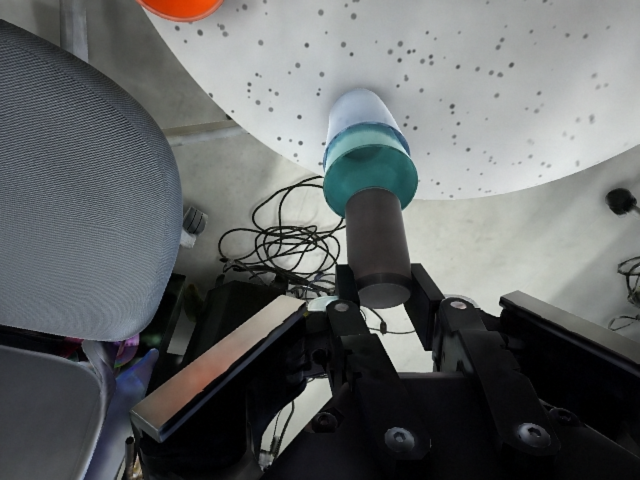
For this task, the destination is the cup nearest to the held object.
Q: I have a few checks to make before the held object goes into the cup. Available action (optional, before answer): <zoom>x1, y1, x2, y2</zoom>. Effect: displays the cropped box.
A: <zoom>220, 80, 450, 310</zoom>
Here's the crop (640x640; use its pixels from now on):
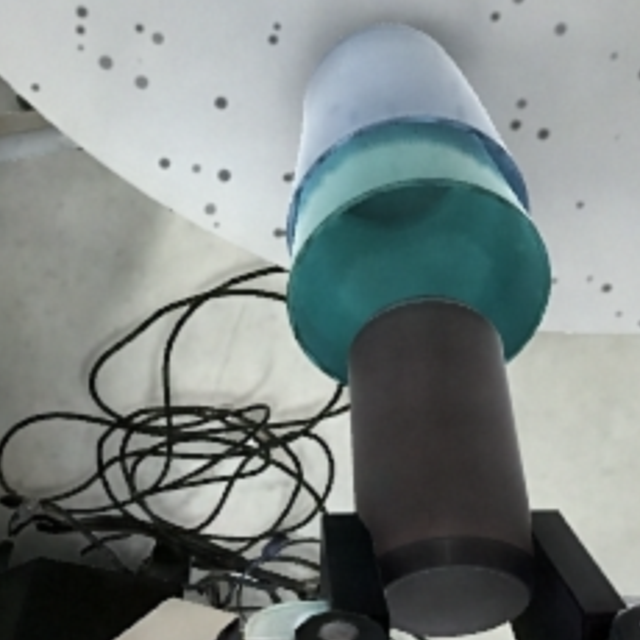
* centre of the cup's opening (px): (417, 298)
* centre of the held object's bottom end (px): (422, 340)
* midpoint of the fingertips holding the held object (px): (437, 556)
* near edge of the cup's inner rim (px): (396, 186)
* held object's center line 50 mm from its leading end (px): (448, 581)
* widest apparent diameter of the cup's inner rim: 253 px
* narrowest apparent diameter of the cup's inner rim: 207 px
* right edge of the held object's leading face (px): (491, 329)
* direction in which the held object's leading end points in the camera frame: [0.00, -0.80, 0.60]
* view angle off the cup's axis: 33.4 deg
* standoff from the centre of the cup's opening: 0.004 m
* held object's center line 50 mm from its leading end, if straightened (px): (460, 537)
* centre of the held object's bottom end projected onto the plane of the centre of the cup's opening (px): (419, 327)
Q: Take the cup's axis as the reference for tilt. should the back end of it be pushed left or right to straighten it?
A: right
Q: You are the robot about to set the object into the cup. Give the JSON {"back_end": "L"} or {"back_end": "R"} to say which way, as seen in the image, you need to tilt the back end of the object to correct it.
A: {"back_end": "R"}
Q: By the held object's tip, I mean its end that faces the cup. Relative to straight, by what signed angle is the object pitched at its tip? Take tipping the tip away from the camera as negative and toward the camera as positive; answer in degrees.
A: +12.3°
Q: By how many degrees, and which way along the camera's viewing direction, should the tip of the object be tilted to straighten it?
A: 12.3° away from the camera
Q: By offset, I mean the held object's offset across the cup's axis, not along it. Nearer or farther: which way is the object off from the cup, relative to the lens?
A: Farther
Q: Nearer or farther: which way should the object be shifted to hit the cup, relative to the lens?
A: Nearer
